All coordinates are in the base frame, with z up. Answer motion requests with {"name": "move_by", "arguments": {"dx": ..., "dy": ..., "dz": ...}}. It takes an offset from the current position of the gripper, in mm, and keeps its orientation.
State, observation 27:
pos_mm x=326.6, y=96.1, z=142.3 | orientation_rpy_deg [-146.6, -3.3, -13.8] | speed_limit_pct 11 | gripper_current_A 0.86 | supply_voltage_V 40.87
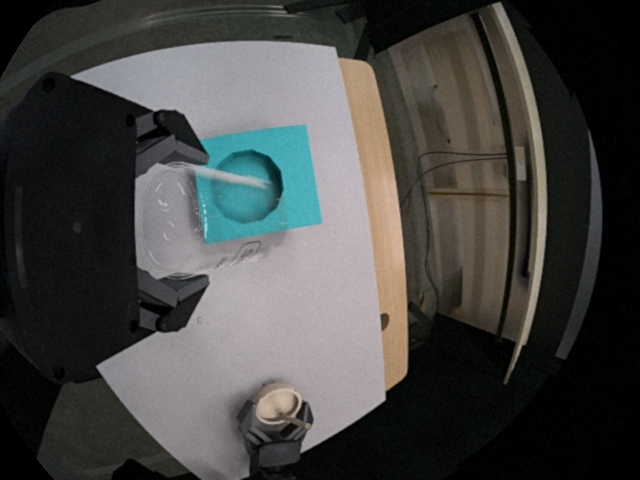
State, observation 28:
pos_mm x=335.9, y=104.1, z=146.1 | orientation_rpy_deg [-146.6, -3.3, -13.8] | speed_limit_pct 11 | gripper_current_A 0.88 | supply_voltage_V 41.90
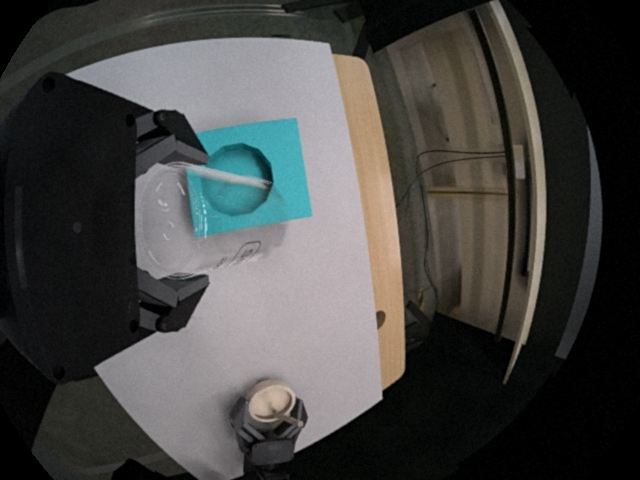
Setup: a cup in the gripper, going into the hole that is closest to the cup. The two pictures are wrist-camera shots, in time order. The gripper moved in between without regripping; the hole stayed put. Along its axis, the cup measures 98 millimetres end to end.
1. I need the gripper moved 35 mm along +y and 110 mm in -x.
{"name": "move_by", "arguments": {"dx": -110.0, "dy": 35.0, "dz": 0.0}}
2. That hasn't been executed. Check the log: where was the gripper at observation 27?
x=326.6, y=96.1, z=142.3
